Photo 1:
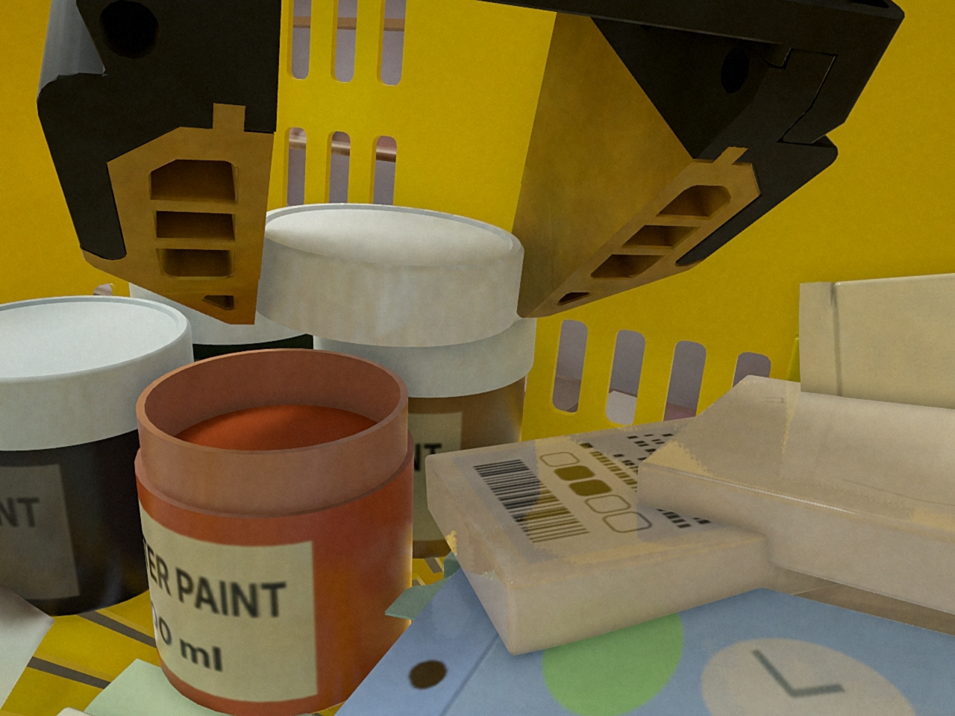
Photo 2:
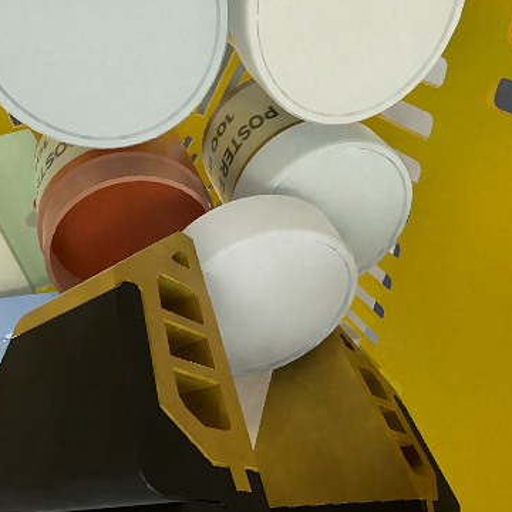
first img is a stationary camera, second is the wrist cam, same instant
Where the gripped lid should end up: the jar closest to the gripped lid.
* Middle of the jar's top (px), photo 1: (276, 393)
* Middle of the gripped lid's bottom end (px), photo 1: (385, 301)
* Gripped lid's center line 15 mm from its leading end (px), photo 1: (390, 230)
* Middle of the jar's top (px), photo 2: (137, 254)
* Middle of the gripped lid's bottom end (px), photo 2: (247, 276)
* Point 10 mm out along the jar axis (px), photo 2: (143, 276)
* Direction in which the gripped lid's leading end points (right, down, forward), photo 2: [-0.33, -0.67, 0.66]
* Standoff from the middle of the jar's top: 12 mm
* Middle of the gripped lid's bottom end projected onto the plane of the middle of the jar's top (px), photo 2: (235, 252)
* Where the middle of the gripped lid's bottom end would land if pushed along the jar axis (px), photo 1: (385, 353)

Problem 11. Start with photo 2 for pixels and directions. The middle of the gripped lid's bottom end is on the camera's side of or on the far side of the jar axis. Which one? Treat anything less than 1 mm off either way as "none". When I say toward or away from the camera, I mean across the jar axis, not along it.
Far side

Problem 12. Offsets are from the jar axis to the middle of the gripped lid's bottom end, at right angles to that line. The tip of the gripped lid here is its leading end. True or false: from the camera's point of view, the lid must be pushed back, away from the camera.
False

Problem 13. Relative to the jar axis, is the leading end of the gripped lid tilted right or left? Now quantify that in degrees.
Left, 1 deg

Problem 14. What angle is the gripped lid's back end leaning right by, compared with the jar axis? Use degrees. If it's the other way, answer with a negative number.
1

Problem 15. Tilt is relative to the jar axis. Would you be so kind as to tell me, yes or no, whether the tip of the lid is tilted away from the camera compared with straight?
No

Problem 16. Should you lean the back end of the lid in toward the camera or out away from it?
toward

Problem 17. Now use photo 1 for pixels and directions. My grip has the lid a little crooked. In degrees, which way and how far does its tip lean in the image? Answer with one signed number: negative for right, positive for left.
3°

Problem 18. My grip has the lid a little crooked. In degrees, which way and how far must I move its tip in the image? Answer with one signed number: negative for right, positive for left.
-3°

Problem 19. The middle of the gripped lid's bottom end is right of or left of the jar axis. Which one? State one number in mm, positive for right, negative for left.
21

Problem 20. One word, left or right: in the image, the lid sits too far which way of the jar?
right
